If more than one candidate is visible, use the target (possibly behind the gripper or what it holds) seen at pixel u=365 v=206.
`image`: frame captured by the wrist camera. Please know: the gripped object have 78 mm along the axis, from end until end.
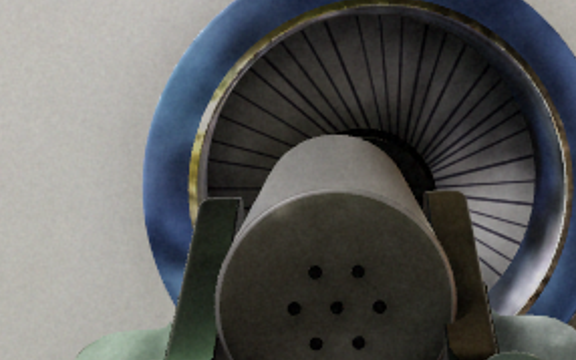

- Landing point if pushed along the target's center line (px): (335, 207)
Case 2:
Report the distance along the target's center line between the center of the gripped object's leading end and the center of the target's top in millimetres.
Unclear when looking along the axis: roughly 0 to 19 mm. A look from the side would help.
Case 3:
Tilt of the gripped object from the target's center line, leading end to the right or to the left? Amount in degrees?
3° right
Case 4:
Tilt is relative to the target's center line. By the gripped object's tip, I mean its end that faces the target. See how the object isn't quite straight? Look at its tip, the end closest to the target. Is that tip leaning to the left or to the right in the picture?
Right
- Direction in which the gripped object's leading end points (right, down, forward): [-0.08, -0.14, 0.99]
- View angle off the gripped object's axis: 9°
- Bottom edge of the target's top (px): (366, 275)
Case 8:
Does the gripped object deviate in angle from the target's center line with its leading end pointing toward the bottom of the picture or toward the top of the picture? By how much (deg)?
2° up
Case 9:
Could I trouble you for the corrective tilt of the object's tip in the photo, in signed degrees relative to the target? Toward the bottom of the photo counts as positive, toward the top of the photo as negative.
+2°
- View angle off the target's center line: 9°
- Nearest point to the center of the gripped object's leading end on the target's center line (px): (366, 208)
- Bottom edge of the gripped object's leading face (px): (336, 280)
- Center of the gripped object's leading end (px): (336, 208)
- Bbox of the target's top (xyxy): [297, 139, 432, 273]
